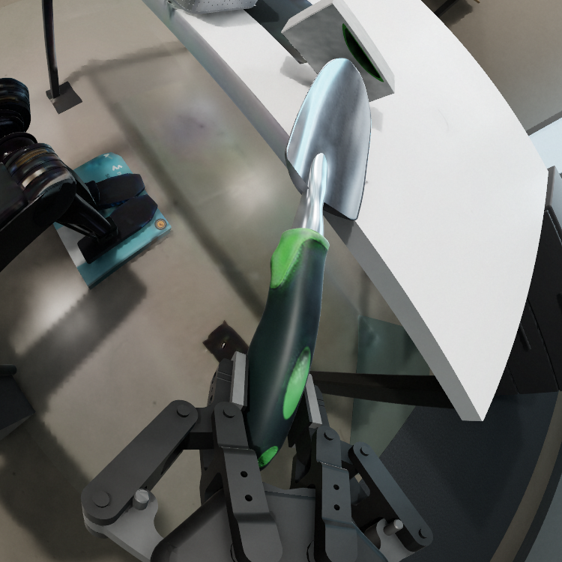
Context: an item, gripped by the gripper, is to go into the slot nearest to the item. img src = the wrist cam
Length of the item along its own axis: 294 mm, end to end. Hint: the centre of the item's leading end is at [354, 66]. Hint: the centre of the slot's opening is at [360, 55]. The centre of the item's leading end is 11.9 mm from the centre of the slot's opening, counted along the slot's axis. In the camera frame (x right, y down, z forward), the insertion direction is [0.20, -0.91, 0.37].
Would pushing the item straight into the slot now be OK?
No. Swing the item's tail end 5 degrees to the right and 8 degrees toward the viewer, pivoting on its leading end. Shift the item 3.0 mm to the right and 5.0 mm toward the viewer. Then slide it straight in.
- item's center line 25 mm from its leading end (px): [349, 84]
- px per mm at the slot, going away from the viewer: 1.0
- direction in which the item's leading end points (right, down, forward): [0.28, -0.93, 0.24]
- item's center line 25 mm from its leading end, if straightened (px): [352, 81]
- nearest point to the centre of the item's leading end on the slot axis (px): [359, 62]
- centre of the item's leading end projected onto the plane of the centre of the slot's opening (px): [355, 59]
